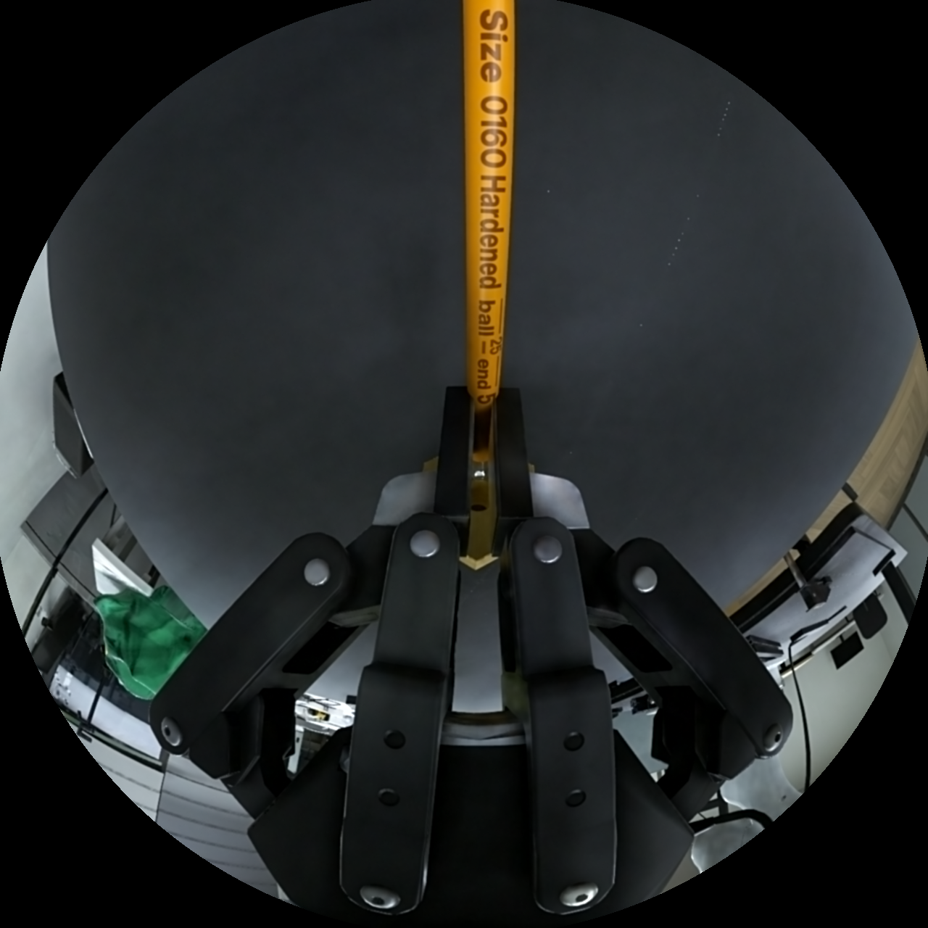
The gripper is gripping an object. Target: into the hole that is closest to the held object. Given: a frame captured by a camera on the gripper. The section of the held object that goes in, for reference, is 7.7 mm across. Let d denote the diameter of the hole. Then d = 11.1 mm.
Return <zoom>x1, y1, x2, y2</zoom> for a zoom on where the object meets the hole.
<zoom>410, 420, 550, 560</zoom>
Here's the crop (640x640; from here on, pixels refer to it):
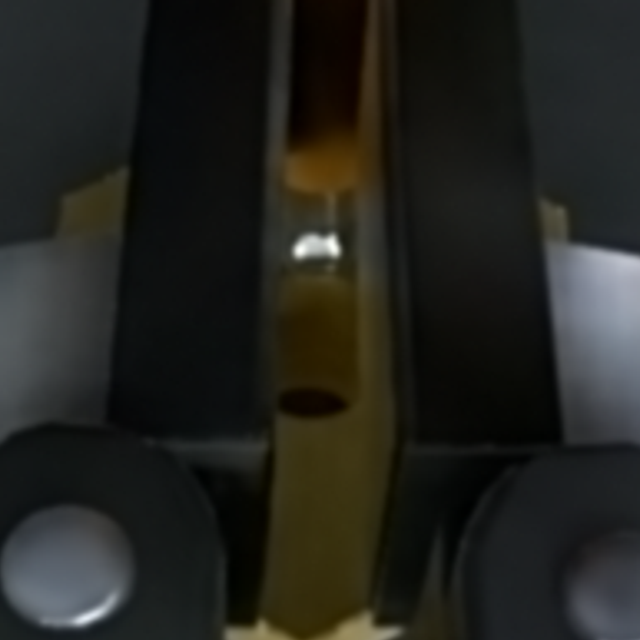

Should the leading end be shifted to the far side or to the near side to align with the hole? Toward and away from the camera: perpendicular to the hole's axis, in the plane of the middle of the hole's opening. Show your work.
Leading end at (315, 250), hole at (310, 344)
Gap along the axis ≈ 2.5 mm
Pushed straight in, it lands at (315, 262)
Its miss has a component of 81.6 px to the far side
Scale that way ≈ 13.08 px/mm
Offset = 81.6 / 13.08 = 6.2 mm
So: Near side

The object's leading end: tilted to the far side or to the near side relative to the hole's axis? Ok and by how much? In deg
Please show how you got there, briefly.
If it were straight, the object would be seen about 21° from end-on
It's seen about 35° from end-on
Its back end leans 35 - 21 = 14° to the far side, so its leading end points to the near side
So: 14 deg to the near side
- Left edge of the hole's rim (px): (233, 340)
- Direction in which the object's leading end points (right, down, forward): [0.01, 0.60, 0.80]
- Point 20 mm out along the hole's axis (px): (314, 243)
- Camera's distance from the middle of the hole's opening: 10.7 cm
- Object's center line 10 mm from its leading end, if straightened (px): (318, 195)
